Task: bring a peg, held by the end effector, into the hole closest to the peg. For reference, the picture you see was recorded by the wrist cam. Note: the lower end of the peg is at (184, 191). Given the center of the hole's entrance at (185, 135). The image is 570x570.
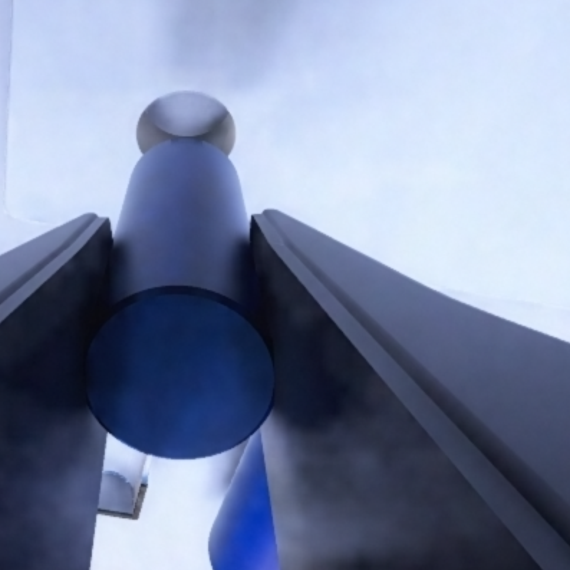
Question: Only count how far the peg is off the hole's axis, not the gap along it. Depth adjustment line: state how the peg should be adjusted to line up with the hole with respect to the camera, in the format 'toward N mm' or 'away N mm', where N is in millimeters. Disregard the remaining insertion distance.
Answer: away 5.6 mm
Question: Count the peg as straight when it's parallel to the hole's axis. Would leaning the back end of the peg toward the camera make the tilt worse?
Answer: Yes
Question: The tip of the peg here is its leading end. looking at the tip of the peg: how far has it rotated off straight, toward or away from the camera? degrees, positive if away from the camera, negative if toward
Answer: +19°
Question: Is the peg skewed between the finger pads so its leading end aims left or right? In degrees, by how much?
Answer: 0°
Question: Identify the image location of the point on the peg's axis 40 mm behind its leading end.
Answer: (179, 323)
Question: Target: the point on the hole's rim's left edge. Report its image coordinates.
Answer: (136, 134)
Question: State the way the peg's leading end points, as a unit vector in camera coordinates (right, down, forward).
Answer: [0.09, -0.34, 0.94]
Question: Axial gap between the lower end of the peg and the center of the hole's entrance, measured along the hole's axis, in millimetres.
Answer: 24.2 mm
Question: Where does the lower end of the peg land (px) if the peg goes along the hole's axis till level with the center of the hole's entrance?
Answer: (187, 107)
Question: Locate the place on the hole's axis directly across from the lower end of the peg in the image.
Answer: (182, 221)
